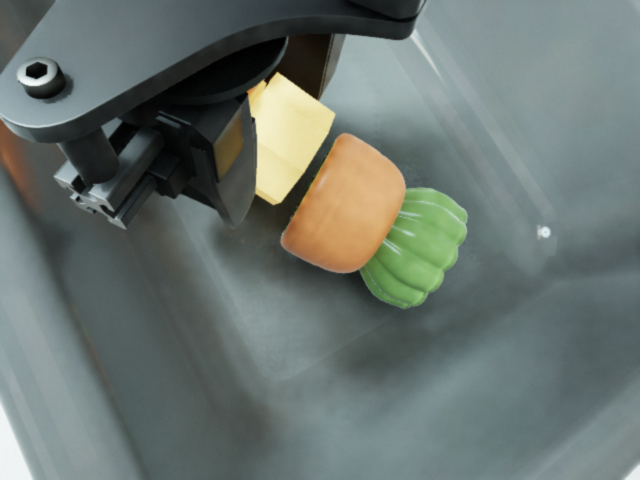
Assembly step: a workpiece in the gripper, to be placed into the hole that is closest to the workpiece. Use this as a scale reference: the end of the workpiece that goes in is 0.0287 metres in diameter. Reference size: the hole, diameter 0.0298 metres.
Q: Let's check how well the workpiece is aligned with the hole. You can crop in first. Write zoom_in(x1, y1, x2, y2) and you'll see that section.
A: zoom_in(190, 70, 420, 300)
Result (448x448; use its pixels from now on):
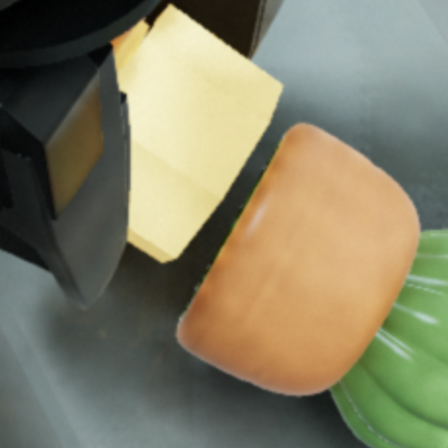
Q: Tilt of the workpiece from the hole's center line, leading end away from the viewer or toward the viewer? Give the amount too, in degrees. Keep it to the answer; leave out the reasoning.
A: 8 degrees away
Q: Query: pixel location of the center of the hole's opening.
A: [231, 228]
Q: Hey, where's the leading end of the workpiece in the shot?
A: [221, 177]
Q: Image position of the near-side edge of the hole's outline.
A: [232, 232]
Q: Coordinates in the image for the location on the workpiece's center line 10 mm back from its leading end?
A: [162, 137]
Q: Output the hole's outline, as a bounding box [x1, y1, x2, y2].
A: [179, 134, 285, 321]
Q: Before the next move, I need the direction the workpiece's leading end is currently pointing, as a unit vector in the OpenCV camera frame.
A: [0.82, 0.52, 0.23]
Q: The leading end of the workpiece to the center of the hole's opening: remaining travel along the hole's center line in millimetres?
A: 4.8 mm
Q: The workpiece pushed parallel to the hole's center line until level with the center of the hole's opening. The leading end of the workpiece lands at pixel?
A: [250, 194]
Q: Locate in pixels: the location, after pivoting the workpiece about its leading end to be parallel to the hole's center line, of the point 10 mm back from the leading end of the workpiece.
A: [160, 142]
